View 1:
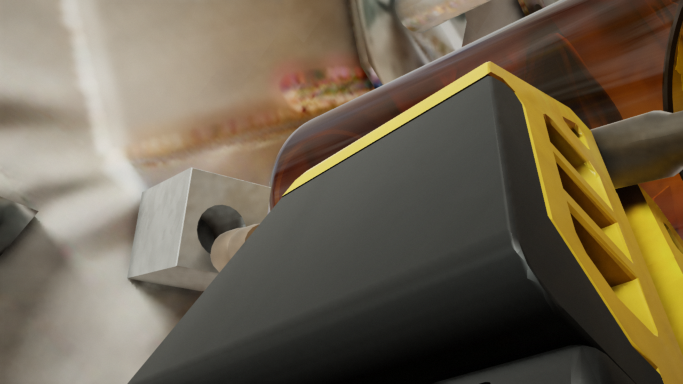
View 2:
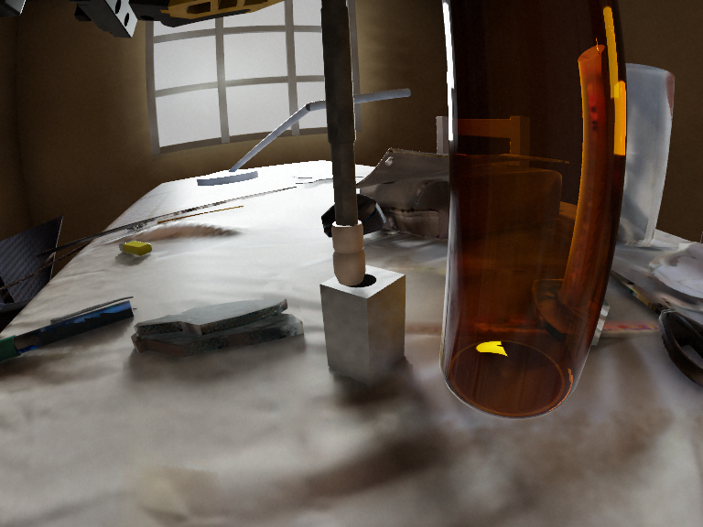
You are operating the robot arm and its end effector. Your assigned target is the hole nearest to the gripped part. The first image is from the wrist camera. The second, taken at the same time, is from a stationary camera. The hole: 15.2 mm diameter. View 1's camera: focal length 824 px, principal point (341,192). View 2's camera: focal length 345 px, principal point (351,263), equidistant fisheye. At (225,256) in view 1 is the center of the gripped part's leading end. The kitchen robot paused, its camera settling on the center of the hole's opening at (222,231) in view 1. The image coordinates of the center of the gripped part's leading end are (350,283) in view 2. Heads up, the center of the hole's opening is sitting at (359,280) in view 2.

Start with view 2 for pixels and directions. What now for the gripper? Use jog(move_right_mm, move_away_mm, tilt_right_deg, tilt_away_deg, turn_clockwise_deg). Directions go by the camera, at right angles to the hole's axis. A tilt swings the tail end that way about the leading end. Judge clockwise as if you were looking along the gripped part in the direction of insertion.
jog(3.7, 6.4, 0, 0, 0)
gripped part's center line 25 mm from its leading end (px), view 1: (263,246)
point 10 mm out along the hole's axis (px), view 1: (236,226)
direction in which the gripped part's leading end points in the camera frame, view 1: [-0.52, 0.17, 0.84]
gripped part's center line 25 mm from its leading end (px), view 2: (347,224)
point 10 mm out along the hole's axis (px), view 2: (358,258)
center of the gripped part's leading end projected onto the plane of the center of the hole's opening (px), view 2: (350,286)
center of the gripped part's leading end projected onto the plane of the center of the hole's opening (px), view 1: (222,256)

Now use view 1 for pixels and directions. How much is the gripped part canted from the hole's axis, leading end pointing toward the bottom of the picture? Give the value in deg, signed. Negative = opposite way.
0

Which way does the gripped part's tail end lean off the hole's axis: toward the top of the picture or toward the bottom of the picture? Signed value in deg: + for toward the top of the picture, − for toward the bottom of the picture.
0
